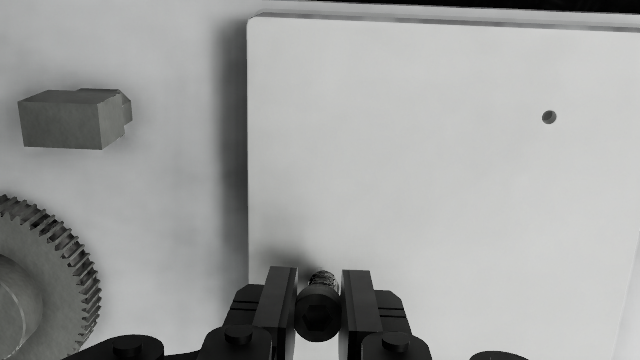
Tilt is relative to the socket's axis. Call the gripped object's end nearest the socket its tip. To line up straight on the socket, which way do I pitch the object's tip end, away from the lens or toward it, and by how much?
Toward the lens, 12°
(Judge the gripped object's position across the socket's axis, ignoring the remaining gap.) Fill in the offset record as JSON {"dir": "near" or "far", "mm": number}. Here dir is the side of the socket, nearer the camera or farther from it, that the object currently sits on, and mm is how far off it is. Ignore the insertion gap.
{"dir": "near", "mm": 2.0}
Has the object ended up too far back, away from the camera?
No
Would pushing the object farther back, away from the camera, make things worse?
No
